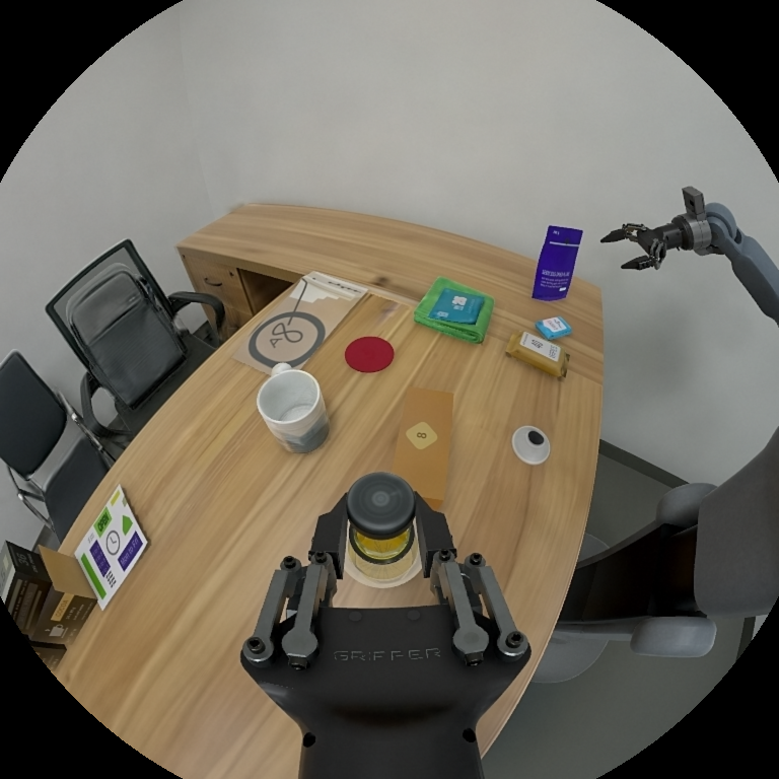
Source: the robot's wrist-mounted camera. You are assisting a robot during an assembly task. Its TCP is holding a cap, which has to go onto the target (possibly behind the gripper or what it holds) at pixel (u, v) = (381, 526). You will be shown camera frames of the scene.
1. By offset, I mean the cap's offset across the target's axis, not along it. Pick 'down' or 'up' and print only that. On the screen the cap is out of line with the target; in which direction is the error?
up
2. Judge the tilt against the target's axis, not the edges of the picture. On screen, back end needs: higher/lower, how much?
Lower, 11°
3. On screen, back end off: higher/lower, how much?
Higher, 11°
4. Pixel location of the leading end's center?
(381, 508)
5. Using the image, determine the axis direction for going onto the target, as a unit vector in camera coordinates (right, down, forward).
[-0.01, 0.60, 0.80]
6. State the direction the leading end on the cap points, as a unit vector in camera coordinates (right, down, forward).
[-0.01, 0.75, 0.66]
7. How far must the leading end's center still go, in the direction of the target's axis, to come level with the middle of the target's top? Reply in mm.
Can't tell exactly when looking along the axis: about 1 to 21 mm. A look from the side would settle it.
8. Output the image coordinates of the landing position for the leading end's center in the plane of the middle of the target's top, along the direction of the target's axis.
(381, 510)
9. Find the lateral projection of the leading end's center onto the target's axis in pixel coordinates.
(381, 525)
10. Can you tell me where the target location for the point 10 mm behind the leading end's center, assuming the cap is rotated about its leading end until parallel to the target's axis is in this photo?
(380, 504)
